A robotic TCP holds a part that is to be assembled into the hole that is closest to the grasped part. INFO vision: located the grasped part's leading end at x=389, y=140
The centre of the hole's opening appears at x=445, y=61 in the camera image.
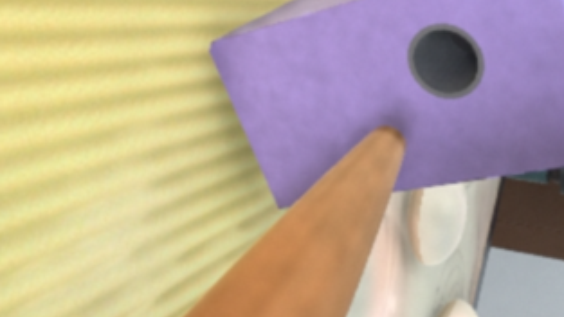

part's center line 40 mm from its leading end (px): x=297, y=283
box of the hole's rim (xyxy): [413, 29, 478, 93]
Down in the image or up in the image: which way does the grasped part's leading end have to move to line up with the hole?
up
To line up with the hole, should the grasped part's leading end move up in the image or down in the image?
up
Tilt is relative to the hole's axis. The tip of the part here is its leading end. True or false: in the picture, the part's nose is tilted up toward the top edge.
True
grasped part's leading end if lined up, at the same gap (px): x=400, y=114
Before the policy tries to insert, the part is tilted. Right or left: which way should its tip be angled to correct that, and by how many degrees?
Right, 2 degrees
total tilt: 4°
